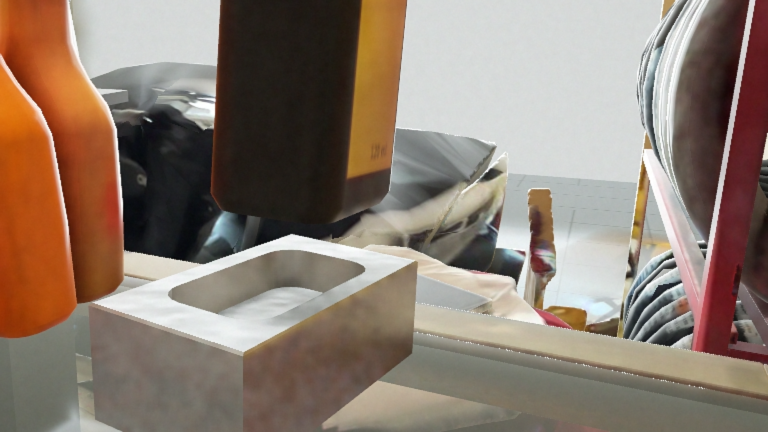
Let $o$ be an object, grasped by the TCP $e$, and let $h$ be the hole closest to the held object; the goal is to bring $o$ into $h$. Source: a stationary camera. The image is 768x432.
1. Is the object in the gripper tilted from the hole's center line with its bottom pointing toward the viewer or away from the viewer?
toward

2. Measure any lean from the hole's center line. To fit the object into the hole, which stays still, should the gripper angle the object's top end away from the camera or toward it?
Angle the top end 4 degrees toward the camera.

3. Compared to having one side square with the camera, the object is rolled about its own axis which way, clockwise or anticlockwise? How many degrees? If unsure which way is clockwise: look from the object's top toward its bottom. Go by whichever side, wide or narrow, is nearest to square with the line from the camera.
22° clockwise

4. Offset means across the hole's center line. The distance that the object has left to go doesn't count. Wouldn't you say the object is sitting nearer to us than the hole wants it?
Yes

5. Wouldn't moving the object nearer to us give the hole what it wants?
No

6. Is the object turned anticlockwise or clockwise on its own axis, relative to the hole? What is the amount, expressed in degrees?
13° anticlockwise

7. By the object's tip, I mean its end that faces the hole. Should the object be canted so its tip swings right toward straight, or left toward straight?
Right

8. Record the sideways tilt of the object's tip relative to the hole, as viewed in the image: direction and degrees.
Left, 3°
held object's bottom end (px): (307, 204)
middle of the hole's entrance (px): (273, 279)
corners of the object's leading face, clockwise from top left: (203, 209), (294, 187), (390, 200), (325, 228)
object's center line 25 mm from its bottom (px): (314, 115)
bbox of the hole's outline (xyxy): [152, 246, 377, 326]
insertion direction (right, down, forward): [-0.05, 0.97, 0.24]
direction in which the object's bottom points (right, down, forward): [-0.09, 0.98, 0.17]

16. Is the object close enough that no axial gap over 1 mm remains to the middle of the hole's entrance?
no
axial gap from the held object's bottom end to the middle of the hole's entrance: 24 mm
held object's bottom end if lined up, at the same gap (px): (274, 200)
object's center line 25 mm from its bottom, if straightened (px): (309, 115)
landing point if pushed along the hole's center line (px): (305, 285)
